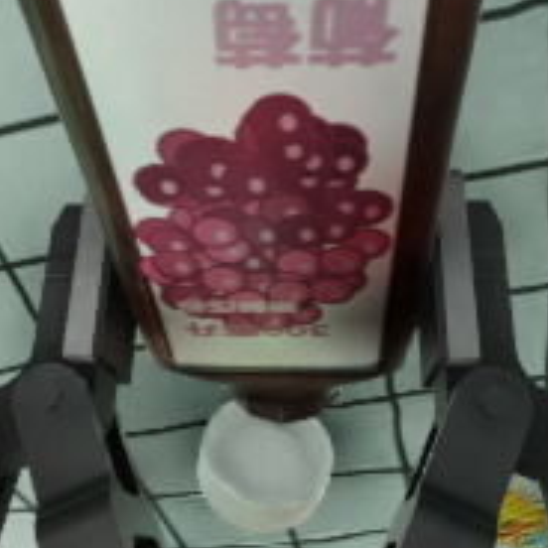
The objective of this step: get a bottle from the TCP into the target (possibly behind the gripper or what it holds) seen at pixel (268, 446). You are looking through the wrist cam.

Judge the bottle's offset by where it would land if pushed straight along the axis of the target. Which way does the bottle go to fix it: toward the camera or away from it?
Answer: Toward the camera, 3 mm.
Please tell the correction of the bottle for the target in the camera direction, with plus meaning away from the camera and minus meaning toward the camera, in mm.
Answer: -3 mm
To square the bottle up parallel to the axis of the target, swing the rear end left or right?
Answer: Right
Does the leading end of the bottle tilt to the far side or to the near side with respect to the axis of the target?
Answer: Far side
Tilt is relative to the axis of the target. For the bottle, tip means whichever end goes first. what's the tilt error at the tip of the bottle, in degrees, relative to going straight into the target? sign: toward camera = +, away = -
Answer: -16°
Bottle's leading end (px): (284, 367)
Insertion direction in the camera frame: [-0.16, 0.75, 0.64]
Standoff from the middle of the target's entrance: 30 mm
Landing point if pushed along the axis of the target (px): (265, 436)
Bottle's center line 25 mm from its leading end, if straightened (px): (303, 297)
